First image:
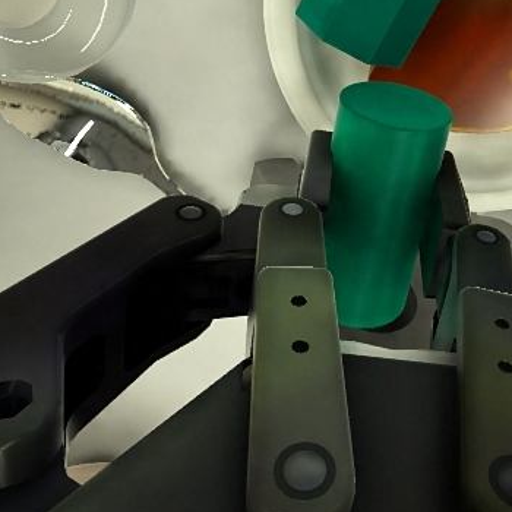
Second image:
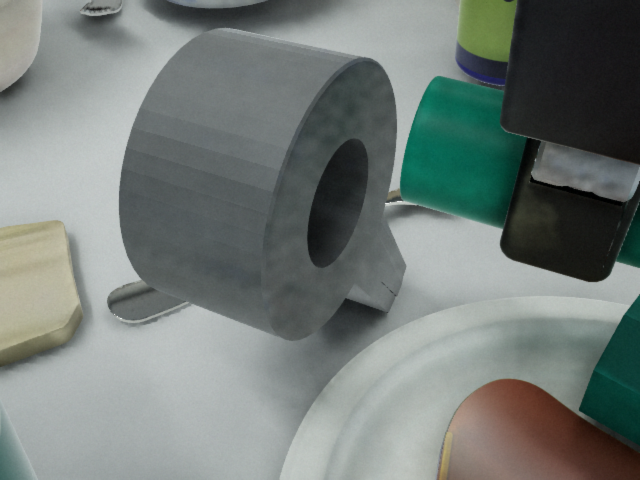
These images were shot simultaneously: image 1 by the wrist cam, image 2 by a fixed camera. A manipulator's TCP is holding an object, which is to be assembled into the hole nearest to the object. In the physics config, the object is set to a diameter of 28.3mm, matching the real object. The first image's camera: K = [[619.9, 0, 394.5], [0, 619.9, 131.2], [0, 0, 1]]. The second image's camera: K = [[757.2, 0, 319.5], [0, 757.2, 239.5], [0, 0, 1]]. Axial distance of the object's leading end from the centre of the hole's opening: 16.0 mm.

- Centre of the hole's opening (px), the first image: (370, 293)
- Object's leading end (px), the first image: (356, 293)
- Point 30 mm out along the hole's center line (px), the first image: (397, 222)
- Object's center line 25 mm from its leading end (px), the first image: (371, 220)
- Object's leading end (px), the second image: (420, 138)
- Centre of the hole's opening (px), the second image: (339, 204)
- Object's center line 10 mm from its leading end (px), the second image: (464, 150)
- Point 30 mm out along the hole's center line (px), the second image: (460, 240)
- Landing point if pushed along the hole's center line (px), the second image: (355, 122)
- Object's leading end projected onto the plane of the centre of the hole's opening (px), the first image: (342, 331)
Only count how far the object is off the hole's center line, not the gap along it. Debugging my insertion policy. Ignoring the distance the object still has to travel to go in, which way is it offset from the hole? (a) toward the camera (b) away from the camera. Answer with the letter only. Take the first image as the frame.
a
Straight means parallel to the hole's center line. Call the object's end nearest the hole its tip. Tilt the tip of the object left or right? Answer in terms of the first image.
Left
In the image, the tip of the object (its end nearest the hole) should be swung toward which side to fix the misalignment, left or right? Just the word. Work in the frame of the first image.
left
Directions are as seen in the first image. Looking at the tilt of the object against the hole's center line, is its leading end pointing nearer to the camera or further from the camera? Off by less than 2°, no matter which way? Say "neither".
Nearer
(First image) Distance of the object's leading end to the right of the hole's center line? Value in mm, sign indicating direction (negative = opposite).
-4.2
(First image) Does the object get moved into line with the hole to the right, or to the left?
right
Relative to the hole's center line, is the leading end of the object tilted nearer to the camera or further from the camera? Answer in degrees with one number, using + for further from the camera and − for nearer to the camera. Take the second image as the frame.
-7
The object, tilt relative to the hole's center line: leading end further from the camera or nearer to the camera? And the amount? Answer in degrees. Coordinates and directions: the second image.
7° nearer
